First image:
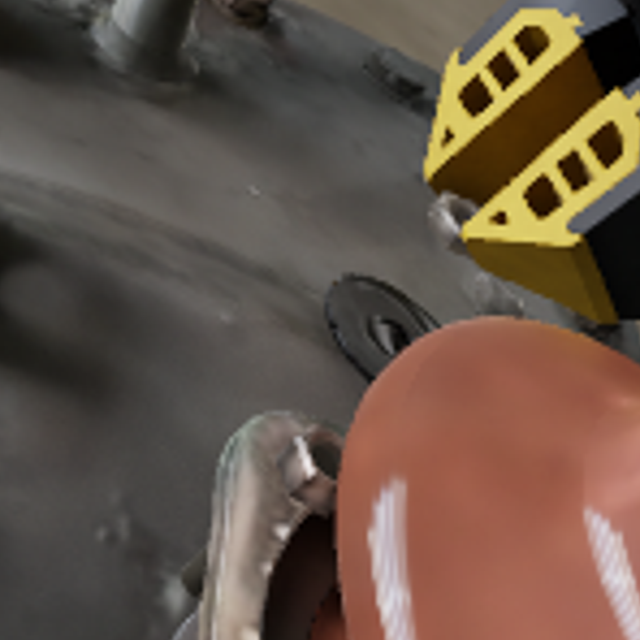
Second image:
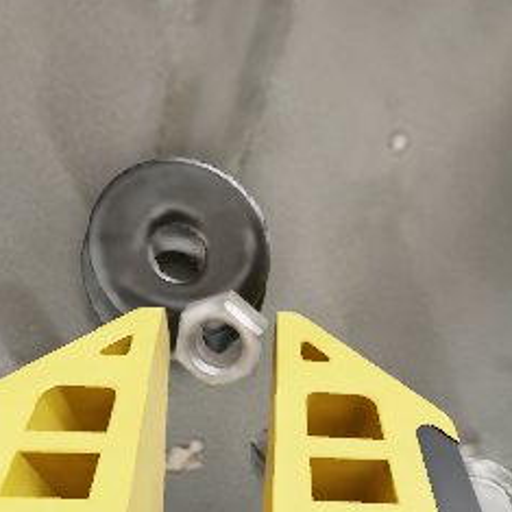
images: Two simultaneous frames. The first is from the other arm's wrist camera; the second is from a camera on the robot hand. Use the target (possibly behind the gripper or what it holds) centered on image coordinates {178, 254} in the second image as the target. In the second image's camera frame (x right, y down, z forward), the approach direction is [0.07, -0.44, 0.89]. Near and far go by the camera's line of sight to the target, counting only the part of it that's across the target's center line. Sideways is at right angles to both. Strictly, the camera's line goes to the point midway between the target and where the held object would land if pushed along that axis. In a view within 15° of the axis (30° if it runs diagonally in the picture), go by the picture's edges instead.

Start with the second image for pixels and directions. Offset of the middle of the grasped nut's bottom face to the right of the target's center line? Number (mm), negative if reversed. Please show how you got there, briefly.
Leading end at (224, 333), target at (178, 254)
Gap along the axis ≈ 31.2 mm
Pushed straight on, it lands at (244, 280)
Its miss has a component of 70.4 px right
Scale that way ≈ 4.3 px/mm
Offset = 70.4 / 4.3 = 16.4 mm
Answer: 16.4
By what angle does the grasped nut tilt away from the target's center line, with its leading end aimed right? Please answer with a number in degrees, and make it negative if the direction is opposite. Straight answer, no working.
3
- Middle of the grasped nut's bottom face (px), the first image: (452, 232)
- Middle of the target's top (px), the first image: (396, 338)
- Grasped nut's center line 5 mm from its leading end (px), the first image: (461, 221)
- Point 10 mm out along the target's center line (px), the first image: (415, 319)
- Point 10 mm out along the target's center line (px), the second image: (168, 267)
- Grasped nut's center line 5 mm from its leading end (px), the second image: (220, 342)
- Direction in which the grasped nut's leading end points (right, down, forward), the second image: [0.09, -0.36, 0.93]
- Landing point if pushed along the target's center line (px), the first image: (392, 296)
